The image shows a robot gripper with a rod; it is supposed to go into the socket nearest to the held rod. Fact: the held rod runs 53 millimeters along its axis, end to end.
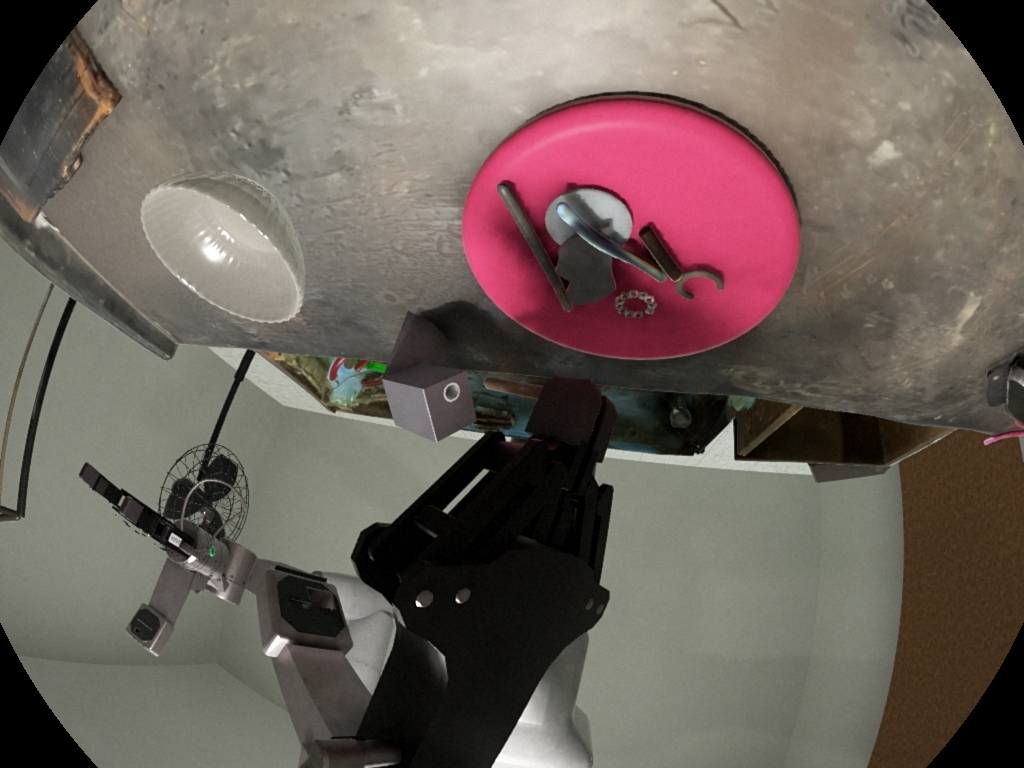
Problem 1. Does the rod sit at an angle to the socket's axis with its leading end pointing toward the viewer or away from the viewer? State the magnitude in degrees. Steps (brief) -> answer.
Leading end at (485, 382)
20 mm back along its center line: (521, 388)
If it were straight, that would be at (522, 388)
The difference has a component of 0.1 px toward the viewer
At about 1.9 px/mm, that's 0.1 / 1.9 = 0.1 mm
Its tail end leans asin(0.1 / 20) = 0° that way
So: 0°
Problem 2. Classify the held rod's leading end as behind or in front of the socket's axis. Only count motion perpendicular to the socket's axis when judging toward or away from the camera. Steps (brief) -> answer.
Leading end at (485, 382), socket at (451, 392)
Gap along the axis ≈ 16.8 mm
Pushed straight in, it lands at (459, 377)
Its miss has a component of 5.1 px away from the viewer
Scale that way ≈ 1.86 px/mm
Offset = 5.1 / 1.86 = 2.7 mm
So: Behind
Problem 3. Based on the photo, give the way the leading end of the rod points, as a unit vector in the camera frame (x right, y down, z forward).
[-0.70, -0.12, 0.70]
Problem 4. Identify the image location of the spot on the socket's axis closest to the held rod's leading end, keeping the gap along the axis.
(477, 397)
